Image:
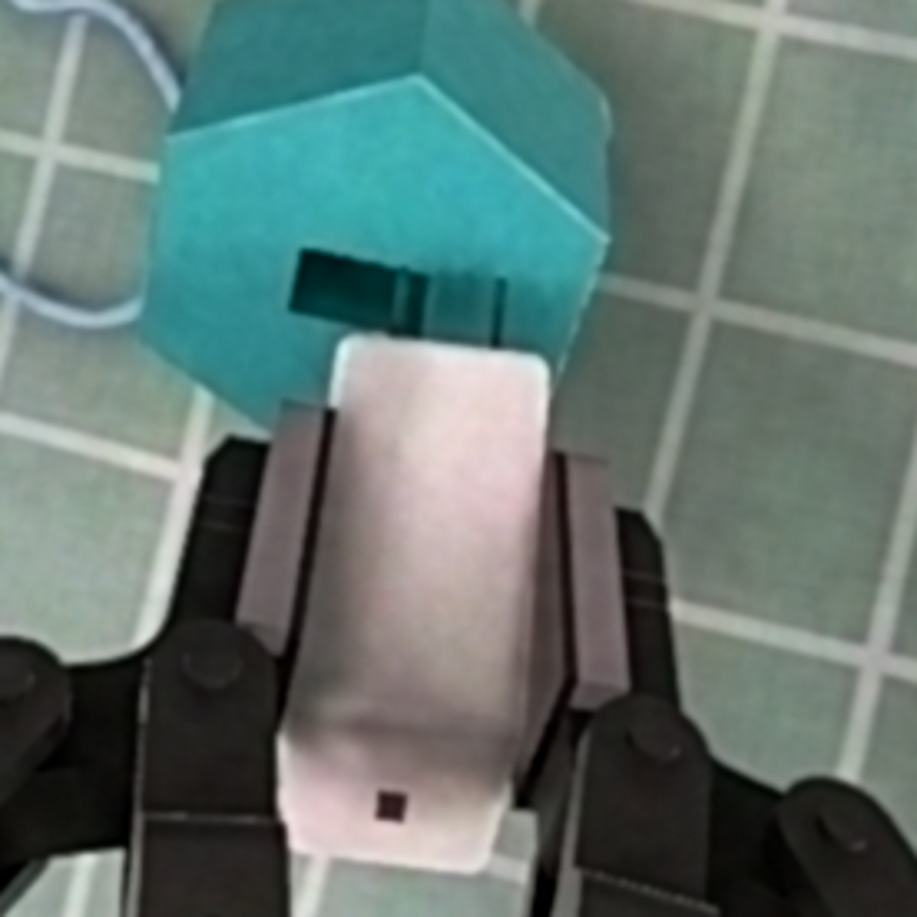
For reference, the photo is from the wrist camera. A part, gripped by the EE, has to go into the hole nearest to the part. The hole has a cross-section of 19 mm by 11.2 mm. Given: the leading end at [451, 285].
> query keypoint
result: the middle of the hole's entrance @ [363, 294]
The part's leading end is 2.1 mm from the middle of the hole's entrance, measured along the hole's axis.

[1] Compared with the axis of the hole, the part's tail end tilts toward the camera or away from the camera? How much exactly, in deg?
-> Away, 14°
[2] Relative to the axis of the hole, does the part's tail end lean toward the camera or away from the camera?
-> Away
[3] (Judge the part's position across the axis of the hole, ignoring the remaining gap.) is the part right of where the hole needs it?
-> yes
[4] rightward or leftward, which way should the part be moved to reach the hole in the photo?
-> leftward
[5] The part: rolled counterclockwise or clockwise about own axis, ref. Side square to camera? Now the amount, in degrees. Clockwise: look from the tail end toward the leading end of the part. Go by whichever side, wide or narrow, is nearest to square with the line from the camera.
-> 0°
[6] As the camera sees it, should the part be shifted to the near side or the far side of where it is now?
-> the far side
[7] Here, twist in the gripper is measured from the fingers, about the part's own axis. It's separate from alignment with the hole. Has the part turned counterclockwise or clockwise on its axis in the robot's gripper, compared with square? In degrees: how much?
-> Counterclockwise, 7°
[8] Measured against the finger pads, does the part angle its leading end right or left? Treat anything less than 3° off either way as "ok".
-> ok
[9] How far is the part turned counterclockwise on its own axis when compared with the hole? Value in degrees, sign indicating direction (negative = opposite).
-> 8
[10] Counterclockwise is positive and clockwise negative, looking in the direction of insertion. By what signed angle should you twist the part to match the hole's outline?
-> -8°
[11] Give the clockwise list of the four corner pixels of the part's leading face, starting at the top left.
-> [398, 263], [508, 276], [502, 307], [396, 294]
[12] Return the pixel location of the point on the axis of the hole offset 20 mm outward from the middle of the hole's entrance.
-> [347, 390]
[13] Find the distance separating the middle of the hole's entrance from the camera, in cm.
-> 21.2 cm
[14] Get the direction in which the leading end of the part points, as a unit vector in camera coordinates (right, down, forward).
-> [0.10, -0.81, 0.58]
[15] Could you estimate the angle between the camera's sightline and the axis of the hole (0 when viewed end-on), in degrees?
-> 37°
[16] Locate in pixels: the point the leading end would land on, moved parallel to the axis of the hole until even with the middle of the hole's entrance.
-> [452, 276]
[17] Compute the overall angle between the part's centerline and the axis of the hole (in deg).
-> 14°
